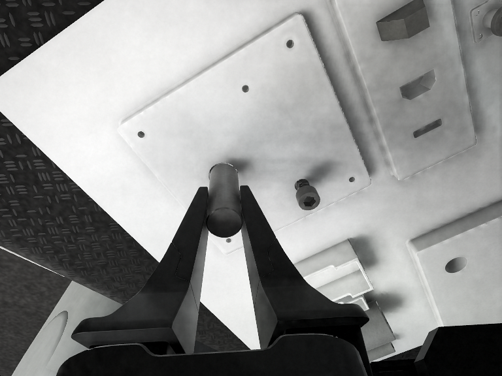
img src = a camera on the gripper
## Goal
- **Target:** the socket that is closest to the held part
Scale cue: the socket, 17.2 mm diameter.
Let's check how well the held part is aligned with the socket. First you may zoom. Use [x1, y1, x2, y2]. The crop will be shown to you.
[150, 110, 290, 250]
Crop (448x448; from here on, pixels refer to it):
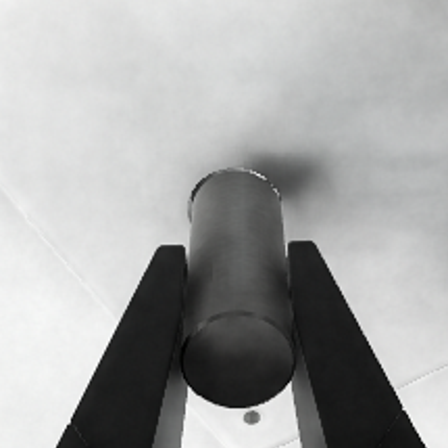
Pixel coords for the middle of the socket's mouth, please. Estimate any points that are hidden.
[234, 209]
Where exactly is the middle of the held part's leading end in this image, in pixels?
[237, 210]
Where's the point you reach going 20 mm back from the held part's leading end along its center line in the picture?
[237, 263]
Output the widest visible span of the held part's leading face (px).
89
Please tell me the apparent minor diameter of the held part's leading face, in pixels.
80
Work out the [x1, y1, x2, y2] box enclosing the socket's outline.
[188, 168, 280, 248]
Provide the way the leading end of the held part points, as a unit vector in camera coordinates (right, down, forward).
[-0.08, -0.45, 0.89]
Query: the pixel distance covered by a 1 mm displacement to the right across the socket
5.4
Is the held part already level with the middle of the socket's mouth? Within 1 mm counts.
no
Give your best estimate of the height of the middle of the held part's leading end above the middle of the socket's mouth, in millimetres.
6.6
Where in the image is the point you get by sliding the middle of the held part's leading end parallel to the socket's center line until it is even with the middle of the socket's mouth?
[236, 192]
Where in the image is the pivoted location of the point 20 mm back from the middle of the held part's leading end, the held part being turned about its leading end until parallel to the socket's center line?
[239, 272]
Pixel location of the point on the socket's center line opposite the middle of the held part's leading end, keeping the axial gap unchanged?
[235, 227]
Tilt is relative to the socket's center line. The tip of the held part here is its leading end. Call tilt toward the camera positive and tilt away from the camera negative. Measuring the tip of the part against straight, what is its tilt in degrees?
-5°
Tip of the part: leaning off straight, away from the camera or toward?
Away
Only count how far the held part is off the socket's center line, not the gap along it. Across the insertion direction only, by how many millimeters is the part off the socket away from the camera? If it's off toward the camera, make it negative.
-3.6 mm
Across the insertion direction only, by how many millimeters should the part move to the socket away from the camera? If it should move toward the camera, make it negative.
+3.6 mm
